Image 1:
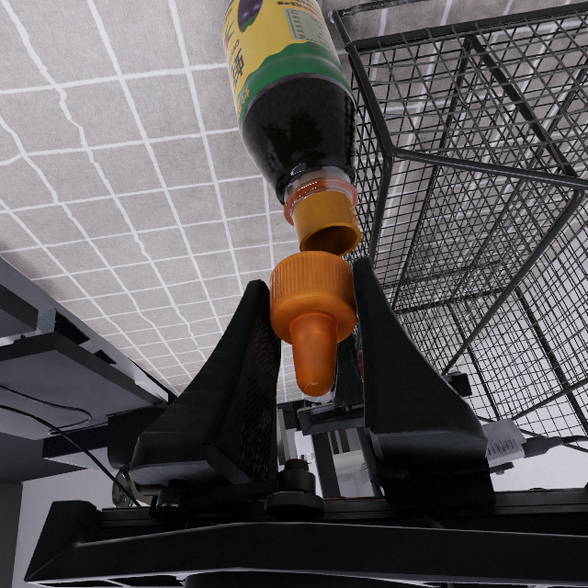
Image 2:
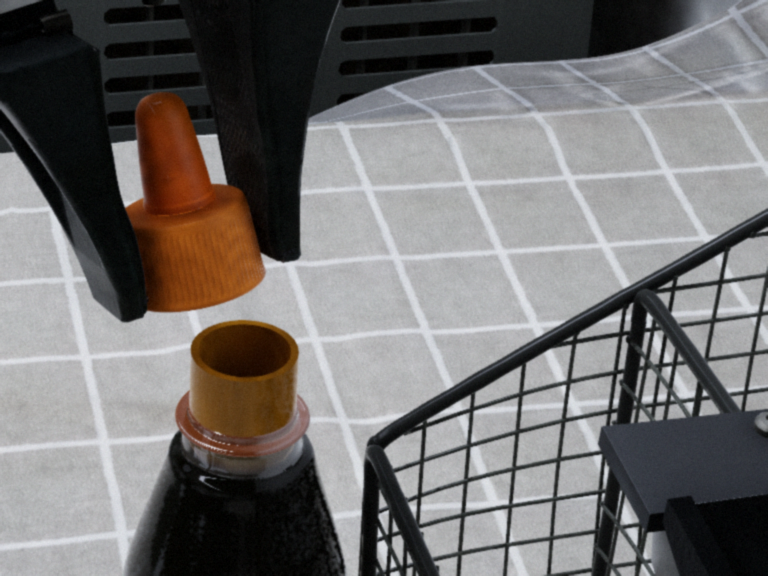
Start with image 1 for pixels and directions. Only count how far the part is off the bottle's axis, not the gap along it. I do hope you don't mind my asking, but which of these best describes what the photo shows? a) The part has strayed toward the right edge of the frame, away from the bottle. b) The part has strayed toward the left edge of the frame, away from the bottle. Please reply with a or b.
b
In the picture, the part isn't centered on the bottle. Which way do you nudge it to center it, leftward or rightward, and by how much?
Rightward, 10.5 mm
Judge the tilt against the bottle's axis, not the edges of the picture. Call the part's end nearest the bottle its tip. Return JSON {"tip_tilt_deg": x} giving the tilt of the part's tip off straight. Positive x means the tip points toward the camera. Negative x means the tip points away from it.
{"tip_tilt_deg": -17}
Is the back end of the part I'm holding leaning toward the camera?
Yes.
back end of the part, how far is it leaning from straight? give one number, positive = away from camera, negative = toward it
-17°
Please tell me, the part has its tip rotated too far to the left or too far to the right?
Too far to the right.
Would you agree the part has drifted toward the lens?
Yes
